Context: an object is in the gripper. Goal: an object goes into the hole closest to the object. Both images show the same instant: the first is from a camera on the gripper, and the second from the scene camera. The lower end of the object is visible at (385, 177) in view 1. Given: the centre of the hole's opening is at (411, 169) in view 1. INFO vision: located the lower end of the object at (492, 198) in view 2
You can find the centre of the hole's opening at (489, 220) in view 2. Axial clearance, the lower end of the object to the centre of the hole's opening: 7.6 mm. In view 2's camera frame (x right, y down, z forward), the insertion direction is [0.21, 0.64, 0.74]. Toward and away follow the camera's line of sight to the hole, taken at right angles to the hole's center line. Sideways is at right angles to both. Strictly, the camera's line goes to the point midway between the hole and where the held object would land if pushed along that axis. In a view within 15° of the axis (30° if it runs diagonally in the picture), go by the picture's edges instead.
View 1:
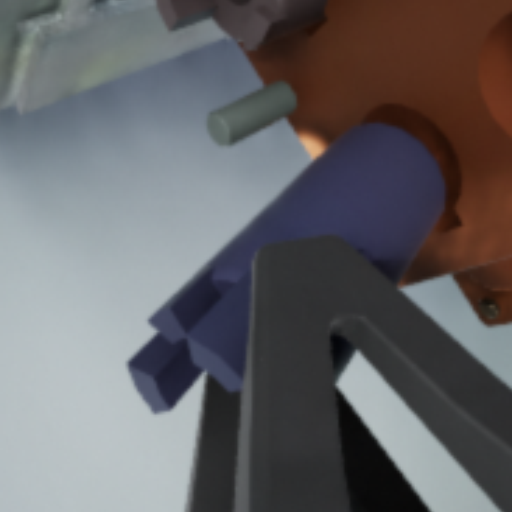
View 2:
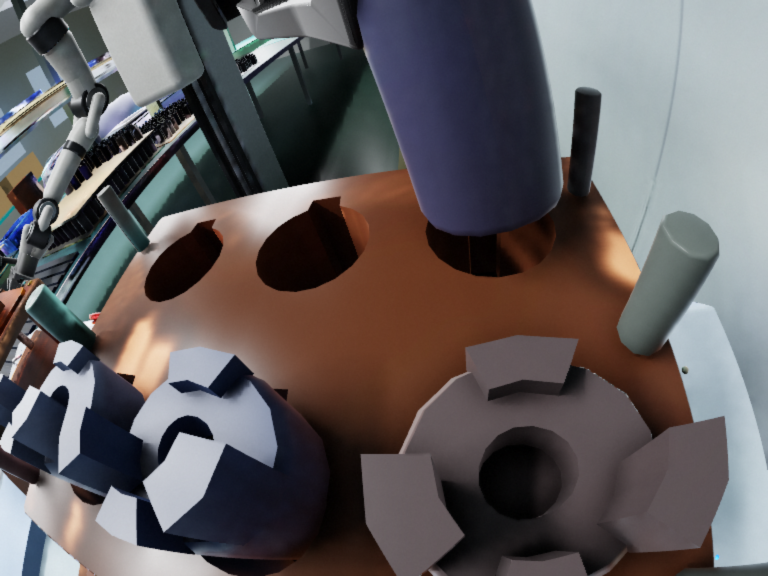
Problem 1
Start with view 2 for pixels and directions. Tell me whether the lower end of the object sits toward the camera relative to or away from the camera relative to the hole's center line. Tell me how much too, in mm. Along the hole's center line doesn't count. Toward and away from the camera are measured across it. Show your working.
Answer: View 2: leading end at (492, 198), hole at (489, 220)
View 1: leading end at (385, 177), hole at (411, 169)
Let g be the gap along the axis, d the offset away from view 2's camera, and s the offset to the right in view 2
s ≈ 0.7 mm
In view 2 it looks 4.6 mm out along the axis: 0.77 g + 0.63 d = 4.6
In view 1 it looks -2.1 mm across the axis (down is positive): 0.97 d - 0.25 s = -2.1
Solving: g = 7.6 mm, d = -2.0 mm
Answer: Toward, 2.0 mm

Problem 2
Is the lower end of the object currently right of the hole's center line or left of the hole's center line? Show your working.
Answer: Leading end at (492, 198), hole at (489, 220)
Gap along the axis ≈ 7.6 mm
Pushed straight in, it lands at (492, 226)
Its miss has a component of 3.2 px right
Scale that way ≈ 4.49 px/mm
Offset = 3.2 / 4.49 = 0.7 mm
Answer: Right

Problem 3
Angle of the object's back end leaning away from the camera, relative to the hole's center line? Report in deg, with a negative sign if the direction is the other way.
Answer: 7
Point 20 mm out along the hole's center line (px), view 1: (357, 211)
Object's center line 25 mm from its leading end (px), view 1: (330, 245)
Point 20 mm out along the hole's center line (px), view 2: (486, 139)
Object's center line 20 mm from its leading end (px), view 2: (470, 104)
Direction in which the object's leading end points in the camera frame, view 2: [0.33, 0.73, 0.60]
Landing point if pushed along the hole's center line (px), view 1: (405, 162)

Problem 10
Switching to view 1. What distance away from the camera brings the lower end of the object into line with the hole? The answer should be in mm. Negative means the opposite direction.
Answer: -0.2
